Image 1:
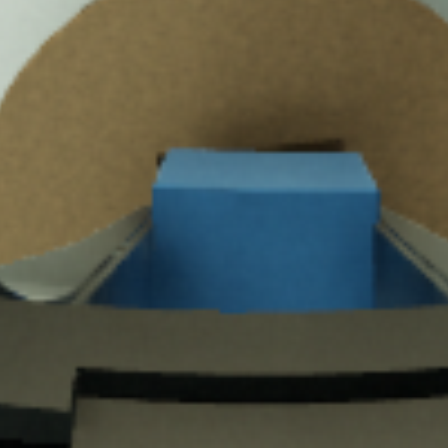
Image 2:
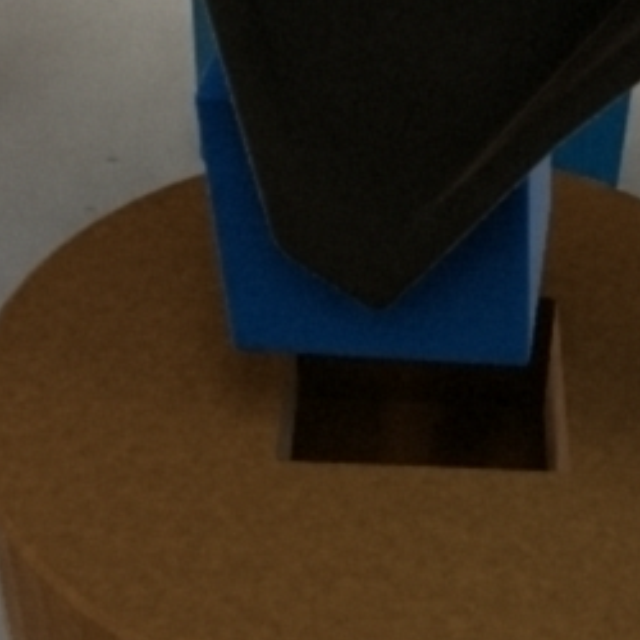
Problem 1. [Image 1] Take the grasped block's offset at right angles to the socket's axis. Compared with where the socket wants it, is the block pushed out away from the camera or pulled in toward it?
Pulled in
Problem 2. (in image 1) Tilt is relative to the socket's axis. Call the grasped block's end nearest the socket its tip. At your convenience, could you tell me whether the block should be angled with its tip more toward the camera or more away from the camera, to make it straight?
Toward
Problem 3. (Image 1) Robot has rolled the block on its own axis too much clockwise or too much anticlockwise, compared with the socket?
clockwise
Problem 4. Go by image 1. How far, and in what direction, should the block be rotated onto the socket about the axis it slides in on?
6.8 degrees counterclockwise
